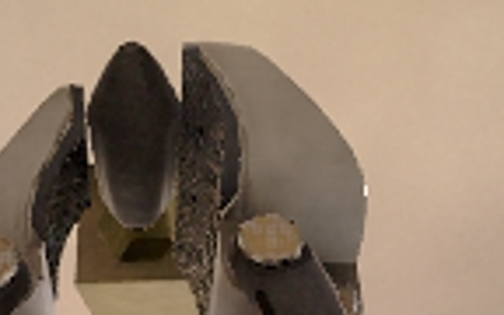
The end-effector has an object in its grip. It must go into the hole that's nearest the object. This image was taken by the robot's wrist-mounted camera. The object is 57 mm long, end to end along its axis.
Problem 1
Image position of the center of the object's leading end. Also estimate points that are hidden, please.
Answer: (138, 222)
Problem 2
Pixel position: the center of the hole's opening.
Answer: (139, 225)
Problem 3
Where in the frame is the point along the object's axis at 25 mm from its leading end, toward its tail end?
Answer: (135, 158)
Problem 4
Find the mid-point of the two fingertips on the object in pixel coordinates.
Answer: (134, 93)
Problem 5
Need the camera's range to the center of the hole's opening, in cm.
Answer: 16.6 cm
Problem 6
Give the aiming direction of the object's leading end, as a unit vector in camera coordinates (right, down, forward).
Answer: [0.04, 0.65, 0.76]
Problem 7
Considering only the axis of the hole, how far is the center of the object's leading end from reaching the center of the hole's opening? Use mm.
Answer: 2.7 mm
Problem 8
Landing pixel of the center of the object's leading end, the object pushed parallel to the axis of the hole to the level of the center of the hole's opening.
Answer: (139, 227)
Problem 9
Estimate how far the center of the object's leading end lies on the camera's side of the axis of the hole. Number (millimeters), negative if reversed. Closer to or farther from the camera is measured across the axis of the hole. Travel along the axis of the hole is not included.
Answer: +0.5
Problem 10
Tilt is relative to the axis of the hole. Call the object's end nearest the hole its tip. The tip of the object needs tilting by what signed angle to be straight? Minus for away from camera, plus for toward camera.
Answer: -8°
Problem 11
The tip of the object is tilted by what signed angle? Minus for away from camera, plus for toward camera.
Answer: +8°
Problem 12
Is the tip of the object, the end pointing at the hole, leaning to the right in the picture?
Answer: No
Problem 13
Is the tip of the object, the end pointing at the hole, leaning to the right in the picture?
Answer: No
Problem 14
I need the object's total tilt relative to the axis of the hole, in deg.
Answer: 11
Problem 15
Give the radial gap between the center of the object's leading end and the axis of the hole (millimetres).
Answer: 0.5
